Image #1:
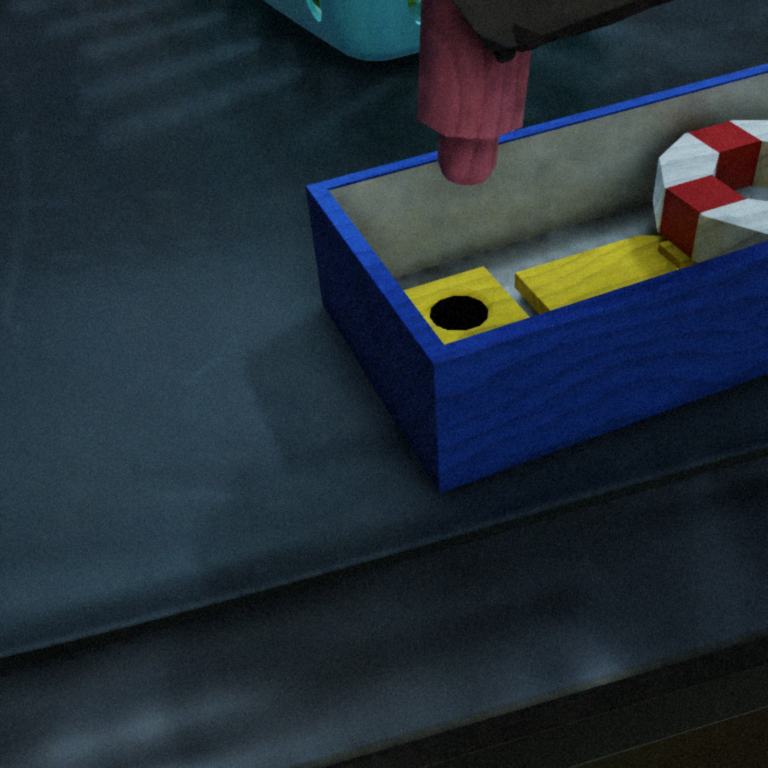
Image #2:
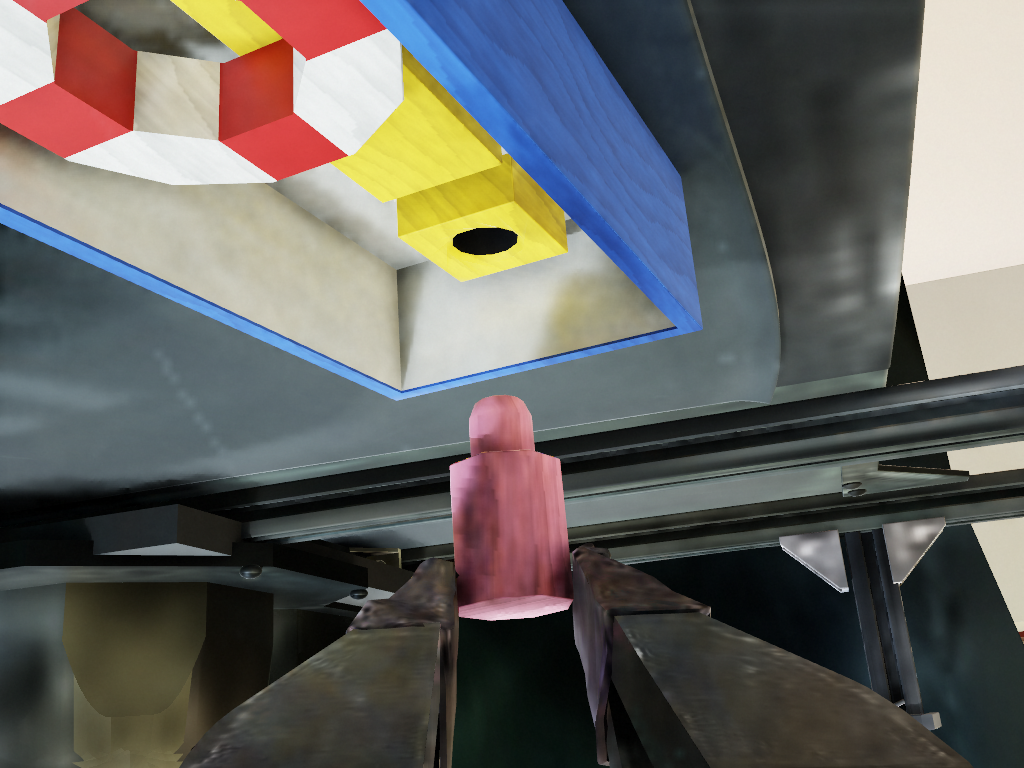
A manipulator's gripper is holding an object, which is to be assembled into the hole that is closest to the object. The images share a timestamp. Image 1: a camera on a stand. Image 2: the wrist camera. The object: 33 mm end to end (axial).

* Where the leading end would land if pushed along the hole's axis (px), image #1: (467, 309)
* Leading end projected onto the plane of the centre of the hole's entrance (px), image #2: (486, 241)
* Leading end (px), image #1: (465, 174)
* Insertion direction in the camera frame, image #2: [-0.07, -0.94, 0.32]

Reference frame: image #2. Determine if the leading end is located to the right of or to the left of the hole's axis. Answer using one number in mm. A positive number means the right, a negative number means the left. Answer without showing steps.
0.3
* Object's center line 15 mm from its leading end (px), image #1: (472, 91)
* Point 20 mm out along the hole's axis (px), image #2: (493, 354)

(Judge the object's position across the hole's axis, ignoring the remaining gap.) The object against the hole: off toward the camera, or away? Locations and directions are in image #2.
toward the camera

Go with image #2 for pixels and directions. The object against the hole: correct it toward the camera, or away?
away
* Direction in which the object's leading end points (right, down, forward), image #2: [-0.08, -0.92, 0.39]

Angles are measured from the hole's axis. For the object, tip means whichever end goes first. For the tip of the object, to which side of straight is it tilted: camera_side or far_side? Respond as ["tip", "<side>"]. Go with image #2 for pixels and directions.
["tip", "far_side"]

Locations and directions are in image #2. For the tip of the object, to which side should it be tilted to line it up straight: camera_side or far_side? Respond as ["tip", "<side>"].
["tip", "camera_side"]
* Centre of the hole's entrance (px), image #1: (458, 309)
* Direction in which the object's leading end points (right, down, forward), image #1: [-0.01, 0.74, 0.67]
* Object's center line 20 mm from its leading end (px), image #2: (508, 523)
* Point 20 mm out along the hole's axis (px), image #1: (457, 220)
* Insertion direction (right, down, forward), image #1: [0.07, 0.74, 0.66]
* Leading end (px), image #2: (498, 403)
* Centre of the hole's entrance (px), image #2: (485, 245)
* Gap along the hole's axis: 29.2 mm

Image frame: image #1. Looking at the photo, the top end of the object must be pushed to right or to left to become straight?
left

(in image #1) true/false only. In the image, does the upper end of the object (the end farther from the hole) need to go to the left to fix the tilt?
true
